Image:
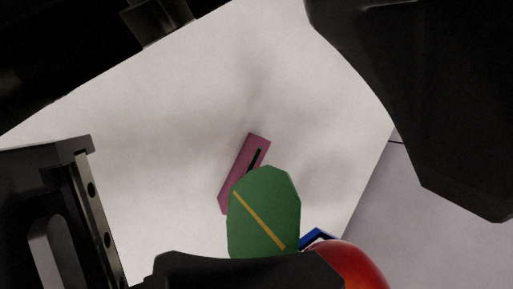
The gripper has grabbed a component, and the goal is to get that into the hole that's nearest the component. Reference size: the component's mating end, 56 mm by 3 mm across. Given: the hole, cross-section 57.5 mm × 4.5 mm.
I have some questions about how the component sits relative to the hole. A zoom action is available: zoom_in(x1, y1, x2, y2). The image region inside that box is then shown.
zoom_in(90, 69, 310, 289)
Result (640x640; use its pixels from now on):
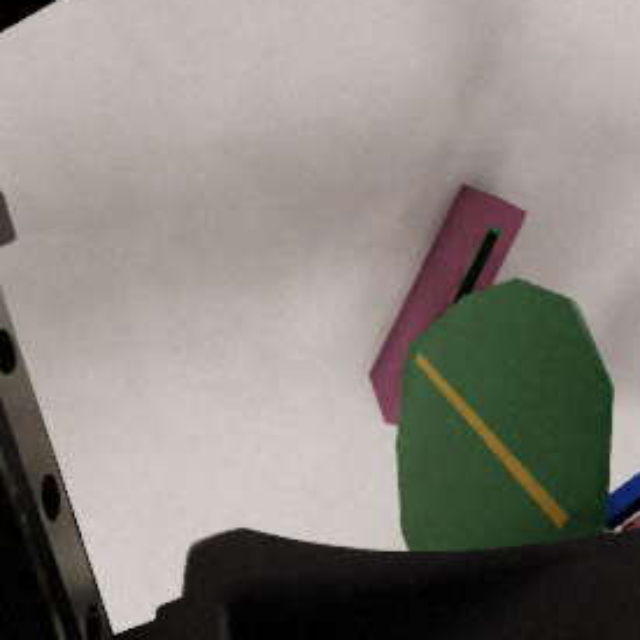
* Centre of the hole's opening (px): [459, 303]
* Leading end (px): [411, 346]
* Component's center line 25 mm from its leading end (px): [433, 371]
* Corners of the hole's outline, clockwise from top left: [488, 230], [498, 235], [429, 375], [419, 371]
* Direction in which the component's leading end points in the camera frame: [-0.39, -0.13, 0.91]
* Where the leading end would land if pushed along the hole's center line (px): [411, 346]
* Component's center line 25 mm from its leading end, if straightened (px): [427, 374]

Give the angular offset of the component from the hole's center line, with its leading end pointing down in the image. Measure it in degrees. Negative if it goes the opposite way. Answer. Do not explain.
2

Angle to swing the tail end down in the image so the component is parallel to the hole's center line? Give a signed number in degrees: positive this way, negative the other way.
2

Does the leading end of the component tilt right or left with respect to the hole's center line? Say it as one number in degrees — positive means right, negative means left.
-5

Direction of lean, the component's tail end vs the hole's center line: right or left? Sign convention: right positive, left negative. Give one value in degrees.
5

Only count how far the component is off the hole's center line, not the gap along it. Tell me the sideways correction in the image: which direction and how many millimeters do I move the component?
Right, 18 mm

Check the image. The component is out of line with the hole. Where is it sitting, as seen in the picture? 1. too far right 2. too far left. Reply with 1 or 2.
2

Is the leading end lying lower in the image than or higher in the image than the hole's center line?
Lower
